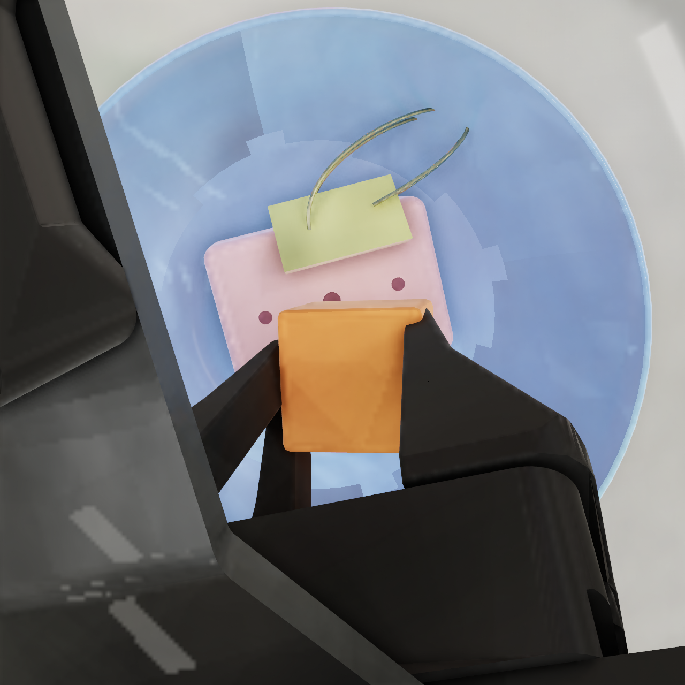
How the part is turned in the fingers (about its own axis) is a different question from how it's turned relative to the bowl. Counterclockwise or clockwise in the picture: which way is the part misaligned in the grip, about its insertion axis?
clockwise

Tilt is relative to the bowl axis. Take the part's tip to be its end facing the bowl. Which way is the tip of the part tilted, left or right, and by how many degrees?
Right, 17 degrees

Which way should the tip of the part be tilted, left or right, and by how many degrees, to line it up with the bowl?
Left, 17 degrees

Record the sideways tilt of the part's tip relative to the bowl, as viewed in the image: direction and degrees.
Right, 17°

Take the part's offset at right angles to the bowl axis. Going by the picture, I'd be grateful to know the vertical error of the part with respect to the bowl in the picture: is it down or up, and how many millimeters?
Down, 2.6 mm

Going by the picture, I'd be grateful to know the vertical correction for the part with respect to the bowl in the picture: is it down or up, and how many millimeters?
Up, 2.6 mm

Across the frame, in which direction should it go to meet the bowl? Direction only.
left

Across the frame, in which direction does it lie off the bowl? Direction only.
right

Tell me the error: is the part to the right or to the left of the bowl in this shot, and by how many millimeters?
To the right, 5.8 millimeters
